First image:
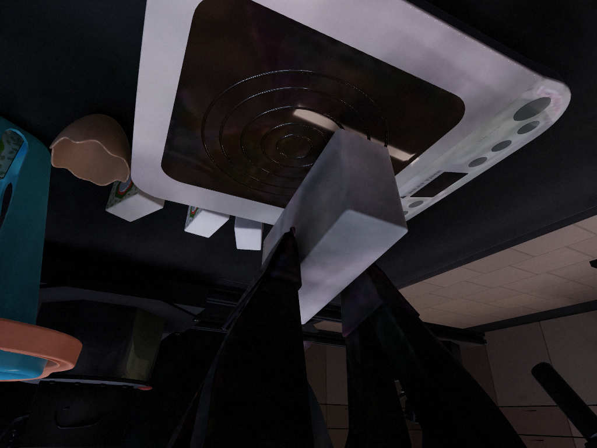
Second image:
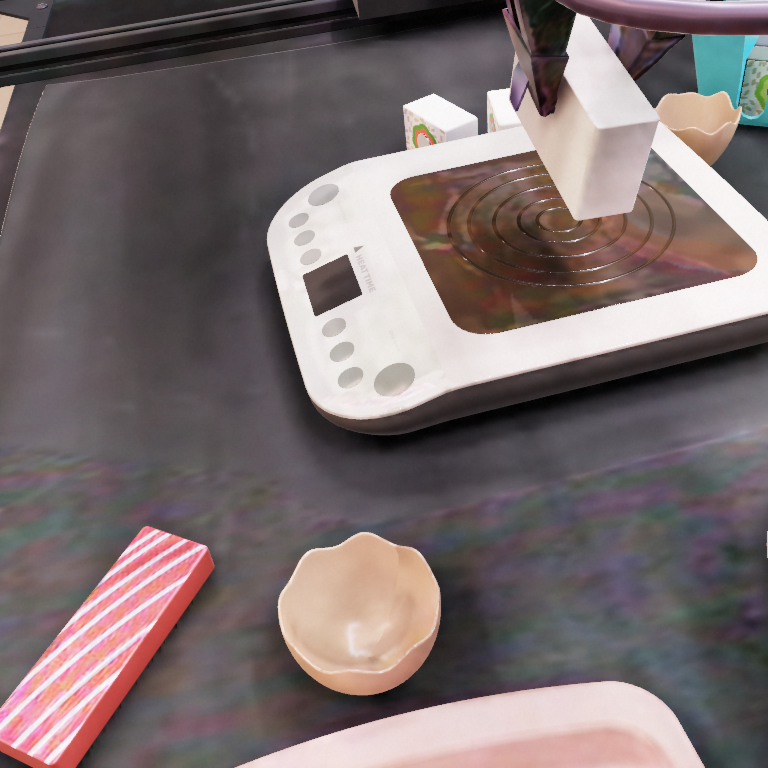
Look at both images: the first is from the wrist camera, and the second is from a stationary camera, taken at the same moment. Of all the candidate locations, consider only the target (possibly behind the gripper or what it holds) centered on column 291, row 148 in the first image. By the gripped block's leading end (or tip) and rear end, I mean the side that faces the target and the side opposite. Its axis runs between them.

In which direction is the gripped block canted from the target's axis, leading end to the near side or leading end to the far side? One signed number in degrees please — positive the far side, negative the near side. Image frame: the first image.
+12
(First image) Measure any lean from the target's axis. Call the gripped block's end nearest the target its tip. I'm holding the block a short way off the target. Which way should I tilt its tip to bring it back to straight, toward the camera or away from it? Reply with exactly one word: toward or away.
toward
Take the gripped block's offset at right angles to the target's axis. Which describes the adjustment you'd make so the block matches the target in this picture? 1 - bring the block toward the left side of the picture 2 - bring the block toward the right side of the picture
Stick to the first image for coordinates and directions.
1
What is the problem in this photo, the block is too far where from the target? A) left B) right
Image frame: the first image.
B
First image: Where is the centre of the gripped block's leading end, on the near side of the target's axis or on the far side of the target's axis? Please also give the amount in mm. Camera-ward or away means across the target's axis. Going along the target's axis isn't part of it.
Near side, 12.2 mm
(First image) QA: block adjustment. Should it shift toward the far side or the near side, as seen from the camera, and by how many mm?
Far side, 12.2 mm
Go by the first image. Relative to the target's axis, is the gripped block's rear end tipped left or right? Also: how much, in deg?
Right, 1°
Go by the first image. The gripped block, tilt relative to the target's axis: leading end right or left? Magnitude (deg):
Left, 1°
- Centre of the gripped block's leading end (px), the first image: (317, 201)
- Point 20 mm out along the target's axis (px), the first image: (290, 182)
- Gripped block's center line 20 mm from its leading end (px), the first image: (319, 240)
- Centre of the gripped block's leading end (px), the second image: (566, 152)
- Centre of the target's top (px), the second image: (561, 217)
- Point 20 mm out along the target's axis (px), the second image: (562, 171)
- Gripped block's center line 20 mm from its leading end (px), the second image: (577, 103)
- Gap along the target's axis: 37.1 mm
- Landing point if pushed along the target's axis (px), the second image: (563, 241)
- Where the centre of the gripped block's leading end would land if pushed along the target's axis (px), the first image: (317, 130)
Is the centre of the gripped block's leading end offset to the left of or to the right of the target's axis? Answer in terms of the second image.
Right
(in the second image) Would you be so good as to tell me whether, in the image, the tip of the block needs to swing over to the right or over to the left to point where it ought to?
It needs to swing 8° over to the right.
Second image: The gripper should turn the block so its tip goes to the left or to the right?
So the tip goes to the right.
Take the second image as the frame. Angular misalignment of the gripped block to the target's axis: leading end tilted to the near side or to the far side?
Far side
